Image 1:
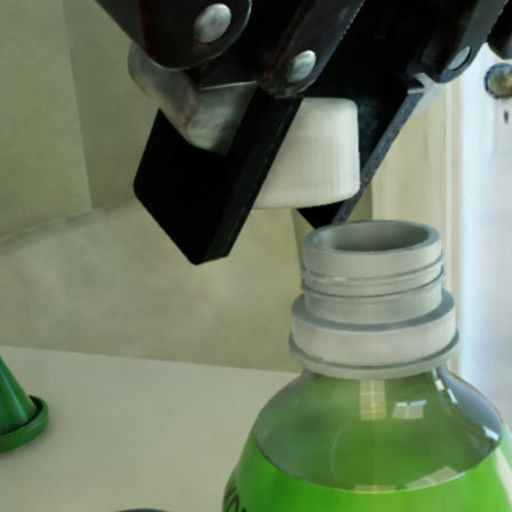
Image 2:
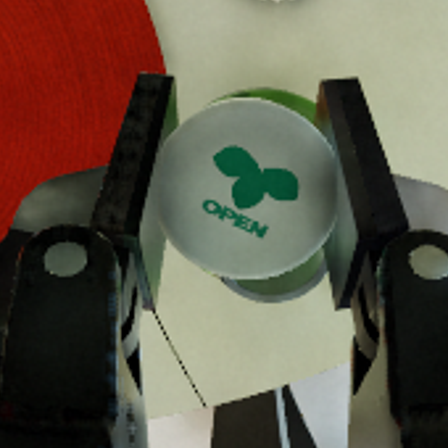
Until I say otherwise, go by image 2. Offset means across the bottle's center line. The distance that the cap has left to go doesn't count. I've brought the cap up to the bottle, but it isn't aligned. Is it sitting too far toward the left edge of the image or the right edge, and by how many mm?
The left edge, 5.3 mm

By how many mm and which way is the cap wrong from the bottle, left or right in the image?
5.3 mm left

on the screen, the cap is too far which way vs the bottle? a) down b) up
b
